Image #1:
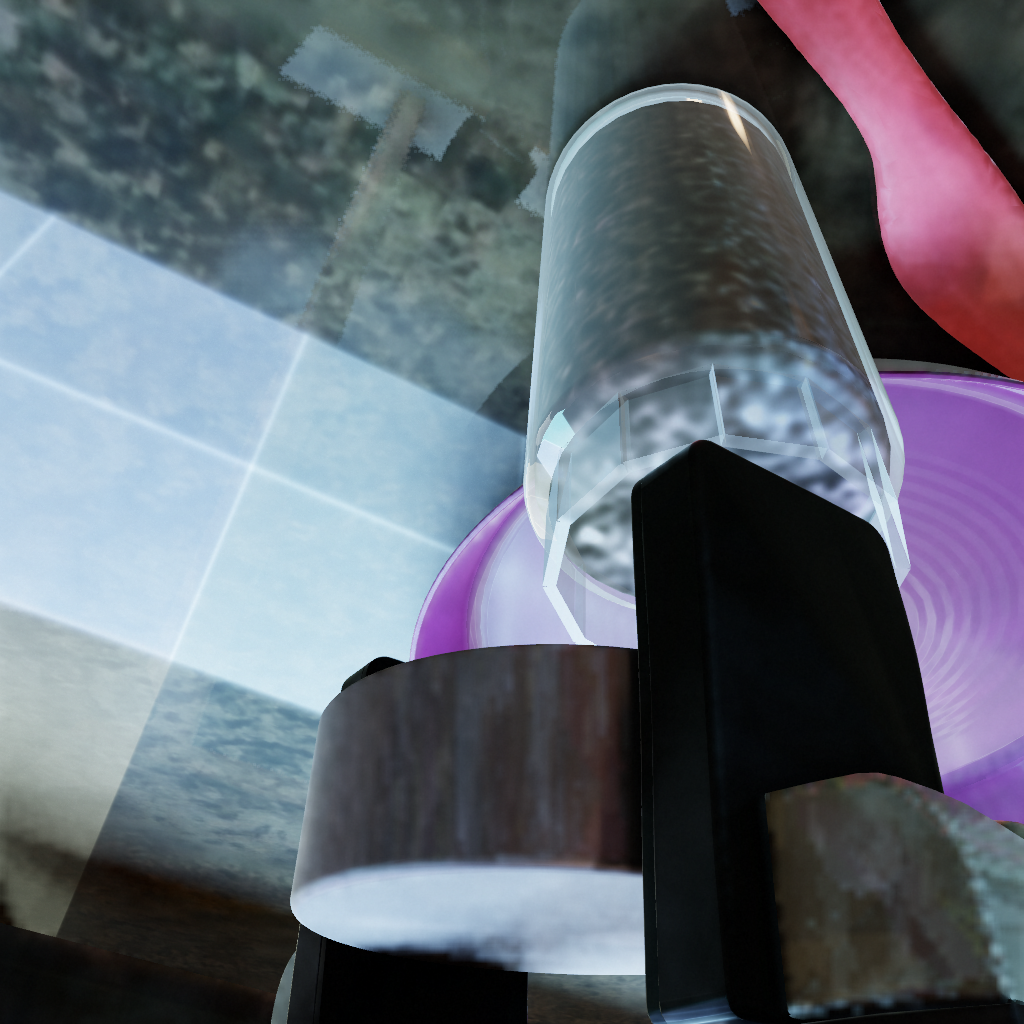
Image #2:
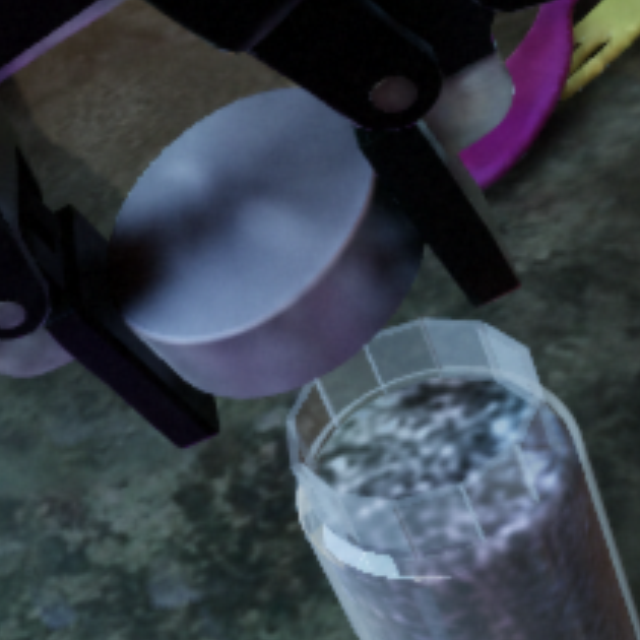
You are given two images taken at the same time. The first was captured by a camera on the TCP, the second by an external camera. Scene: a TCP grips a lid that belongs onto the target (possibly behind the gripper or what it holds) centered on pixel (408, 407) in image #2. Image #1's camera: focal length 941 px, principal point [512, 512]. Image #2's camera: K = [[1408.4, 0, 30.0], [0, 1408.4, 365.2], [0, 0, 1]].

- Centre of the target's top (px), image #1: [721, 577]
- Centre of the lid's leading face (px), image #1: [565, 749]
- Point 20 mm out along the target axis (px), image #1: [745, 742]
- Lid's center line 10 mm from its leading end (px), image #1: [564, 869]
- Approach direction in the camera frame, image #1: [0.06, -0.67, 0.74]
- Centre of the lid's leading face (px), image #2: [285, 269]
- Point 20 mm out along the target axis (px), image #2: [366, 307]
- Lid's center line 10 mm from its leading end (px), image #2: [250, 229]
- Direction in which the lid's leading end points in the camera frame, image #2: [0.60, 0.51, 0.62]
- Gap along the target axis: 21 mm
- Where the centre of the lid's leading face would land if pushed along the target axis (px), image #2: [332, 372]
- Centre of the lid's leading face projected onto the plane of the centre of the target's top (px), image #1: [569, 574]
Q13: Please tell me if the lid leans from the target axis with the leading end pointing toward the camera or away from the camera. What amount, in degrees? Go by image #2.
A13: Away, 8°
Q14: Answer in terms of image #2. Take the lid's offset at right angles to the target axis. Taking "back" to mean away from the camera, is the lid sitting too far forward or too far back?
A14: too far back
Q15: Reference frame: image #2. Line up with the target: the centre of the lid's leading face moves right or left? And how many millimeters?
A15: Right, 8 mm
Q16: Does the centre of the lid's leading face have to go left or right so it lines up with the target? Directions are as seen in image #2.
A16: Right
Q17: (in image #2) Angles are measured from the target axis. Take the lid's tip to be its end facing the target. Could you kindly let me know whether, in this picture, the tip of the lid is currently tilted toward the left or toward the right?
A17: The tip is tilted toward the right.
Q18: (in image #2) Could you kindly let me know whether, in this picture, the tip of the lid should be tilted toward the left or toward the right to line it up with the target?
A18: The tip should be tilted toward the left.
